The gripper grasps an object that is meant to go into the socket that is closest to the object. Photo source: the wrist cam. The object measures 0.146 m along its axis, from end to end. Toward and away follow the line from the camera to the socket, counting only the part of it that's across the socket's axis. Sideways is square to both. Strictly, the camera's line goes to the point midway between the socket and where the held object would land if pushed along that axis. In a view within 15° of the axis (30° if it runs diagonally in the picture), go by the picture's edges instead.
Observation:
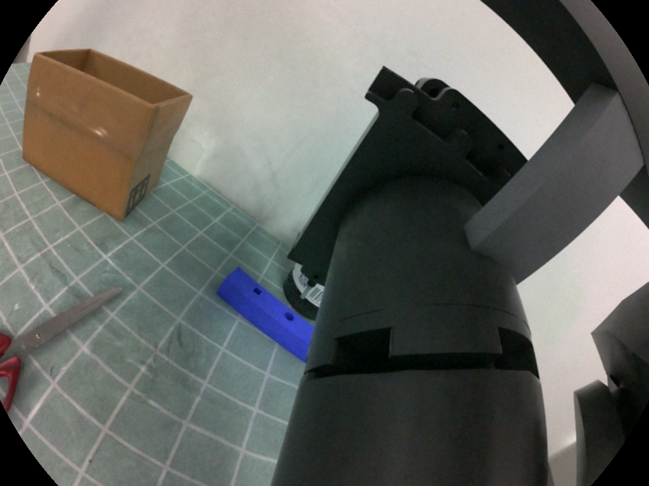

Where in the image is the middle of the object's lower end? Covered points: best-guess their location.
(302, 297)
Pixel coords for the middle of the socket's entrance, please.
(289, 316)
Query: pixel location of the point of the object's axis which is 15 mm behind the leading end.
(310, 285)
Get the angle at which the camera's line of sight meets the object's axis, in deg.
58°
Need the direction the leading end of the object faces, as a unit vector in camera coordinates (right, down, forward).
[-0.50, 0.81, 0.31]
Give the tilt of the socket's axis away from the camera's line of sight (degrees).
47°
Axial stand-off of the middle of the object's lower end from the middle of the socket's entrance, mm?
30.1 mm
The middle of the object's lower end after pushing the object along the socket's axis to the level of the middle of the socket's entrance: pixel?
(285, 314)
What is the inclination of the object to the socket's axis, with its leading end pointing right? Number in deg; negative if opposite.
9
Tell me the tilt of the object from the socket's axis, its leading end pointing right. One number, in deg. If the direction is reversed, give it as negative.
9
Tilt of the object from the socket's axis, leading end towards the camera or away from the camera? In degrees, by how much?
Towards, 5°
